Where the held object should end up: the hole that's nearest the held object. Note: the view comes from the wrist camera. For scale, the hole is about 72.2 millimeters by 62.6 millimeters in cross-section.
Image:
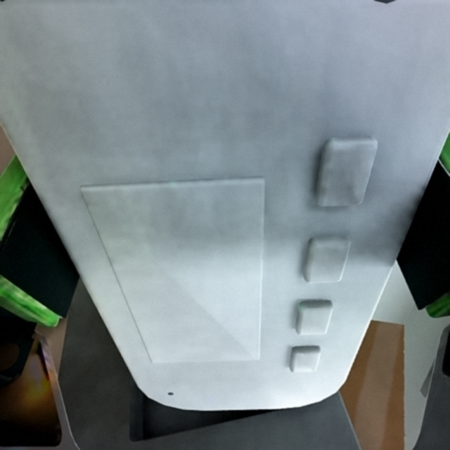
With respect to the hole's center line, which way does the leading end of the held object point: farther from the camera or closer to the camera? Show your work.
If it were straight, the held object would be seen about 18° from end-on
It's seen about 31° from end-on
Its back end leans 31 - 18 = 13° farther from the camera, so its leading end points closer to the camera
Final answer: closer

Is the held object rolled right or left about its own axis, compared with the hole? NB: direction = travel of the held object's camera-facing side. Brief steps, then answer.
Across its leading end, its midline runs from [191, 339] to [286, 336]
Matched to the hole, that would run from [191, 346] to [284, 329]
So it's rolled about 10° left
Final answer: left

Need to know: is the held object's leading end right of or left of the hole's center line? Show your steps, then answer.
Leading end at [238, 338], hole at [206, 347]
Gap along the axis ≈ 11.5 mm
Pushed straight in, it lands at [238, 345]
Its miss has a component of 32.6 px right
Scale that way ≈ 2.06 px/mm
Offset = 32.6 / 2.06 = 15.8 mm
Final answer: right
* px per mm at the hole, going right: 2.1
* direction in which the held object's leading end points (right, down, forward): [0.06, 0.79, 0.61]
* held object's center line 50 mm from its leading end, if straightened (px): [238, 286]
